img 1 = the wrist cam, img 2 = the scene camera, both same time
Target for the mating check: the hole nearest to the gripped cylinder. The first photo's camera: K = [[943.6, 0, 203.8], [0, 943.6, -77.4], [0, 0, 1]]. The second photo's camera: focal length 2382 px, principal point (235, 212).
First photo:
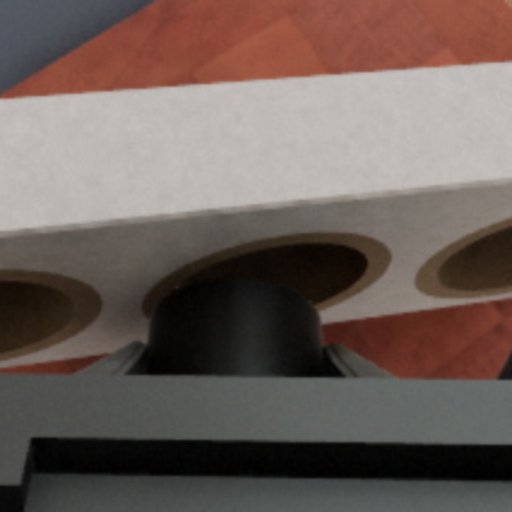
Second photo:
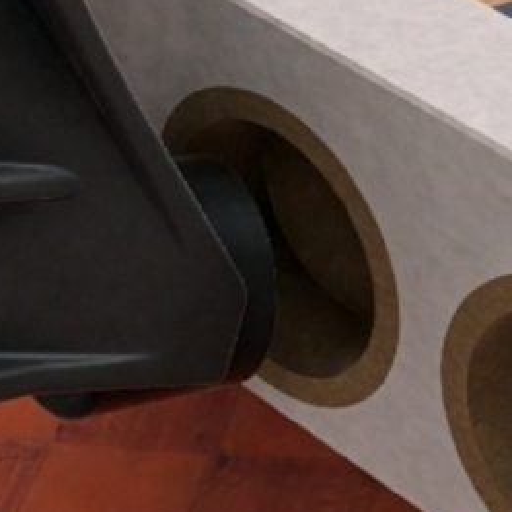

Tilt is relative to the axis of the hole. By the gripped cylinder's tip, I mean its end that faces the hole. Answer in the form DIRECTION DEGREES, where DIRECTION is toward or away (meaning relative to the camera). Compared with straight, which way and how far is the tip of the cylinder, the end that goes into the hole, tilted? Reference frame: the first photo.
away 13

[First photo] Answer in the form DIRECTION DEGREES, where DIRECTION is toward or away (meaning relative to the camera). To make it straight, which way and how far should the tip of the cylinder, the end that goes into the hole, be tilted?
toward 13

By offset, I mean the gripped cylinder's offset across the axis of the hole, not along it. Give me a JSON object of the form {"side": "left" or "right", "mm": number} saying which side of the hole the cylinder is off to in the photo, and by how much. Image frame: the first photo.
{"side": "left", "mm": 6.6}

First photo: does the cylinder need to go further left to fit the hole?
no

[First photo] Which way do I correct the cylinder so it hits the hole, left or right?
right

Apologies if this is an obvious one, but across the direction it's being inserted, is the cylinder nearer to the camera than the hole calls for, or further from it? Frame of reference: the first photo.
further

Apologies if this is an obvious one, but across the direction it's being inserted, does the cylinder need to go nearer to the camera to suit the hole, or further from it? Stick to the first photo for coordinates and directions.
nearer

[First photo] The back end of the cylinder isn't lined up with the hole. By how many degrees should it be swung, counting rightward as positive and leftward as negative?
+10°
